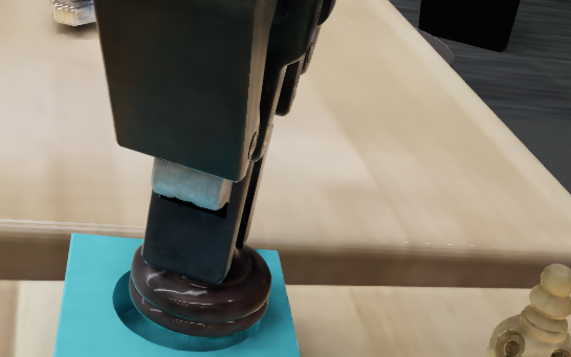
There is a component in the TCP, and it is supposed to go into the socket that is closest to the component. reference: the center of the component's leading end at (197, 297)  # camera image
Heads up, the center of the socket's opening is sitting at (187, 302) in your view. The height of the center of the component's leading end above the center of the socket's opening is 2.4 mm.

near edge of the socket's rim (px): (178, 351)
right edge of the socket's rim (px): (261, 314)
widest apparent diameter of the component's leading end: 139 px
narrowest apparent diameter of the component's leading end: 81 px
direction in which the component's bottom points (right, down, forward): [-0.19, 0.88, 0.43]
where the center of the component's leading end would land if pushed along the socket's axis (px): (196, 304)
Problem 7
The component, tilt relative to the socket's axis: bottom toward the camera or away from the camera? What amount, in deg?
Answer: 0 degrees
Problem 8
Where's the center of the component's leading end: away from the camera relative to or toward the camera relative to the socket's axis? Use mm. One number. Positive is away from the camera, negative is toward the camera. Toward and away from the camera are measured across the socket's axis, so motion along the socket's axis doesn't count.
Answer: -0.5
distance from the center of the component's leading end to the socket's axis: 2.5 mm
